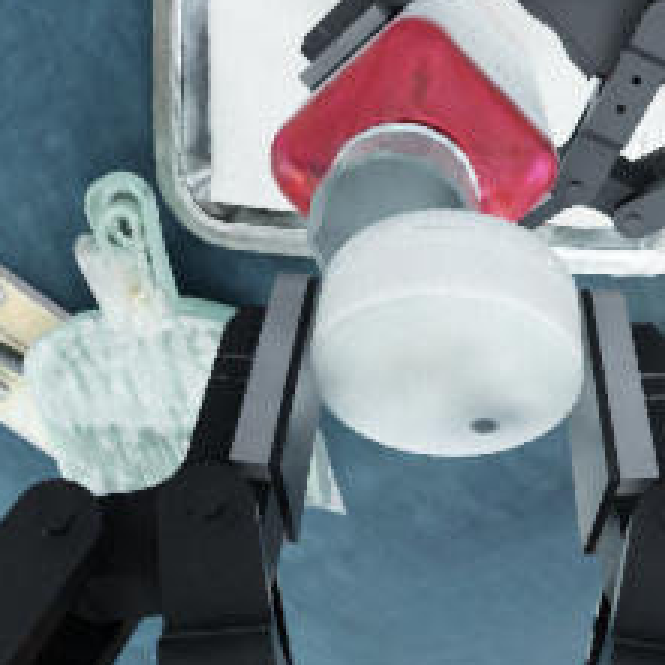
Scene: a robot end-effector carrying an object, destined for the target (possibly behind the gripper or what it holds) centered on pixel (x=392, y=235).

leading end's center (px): [449, 301]
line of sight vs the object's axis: 46.9 degrees
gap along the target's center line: 32.4 mm
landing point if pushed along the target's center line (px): [455, 227]
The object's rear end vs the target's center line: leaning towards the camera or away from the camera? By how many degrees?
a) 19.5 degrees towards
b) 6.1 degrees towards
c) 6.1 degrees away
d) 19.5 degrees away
d
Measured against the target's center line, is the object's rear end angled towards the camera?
no
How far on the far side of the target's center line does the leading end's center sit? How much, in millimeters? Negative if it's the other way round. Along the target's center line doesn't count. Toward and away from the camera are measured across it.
-3.9
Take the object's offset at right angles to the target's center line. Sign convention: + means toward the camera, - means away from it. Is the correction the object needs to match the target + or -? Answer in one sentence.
The correction is -.
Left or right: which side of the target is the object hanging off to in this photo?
right
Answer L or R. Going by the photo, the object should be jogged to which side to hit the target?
L
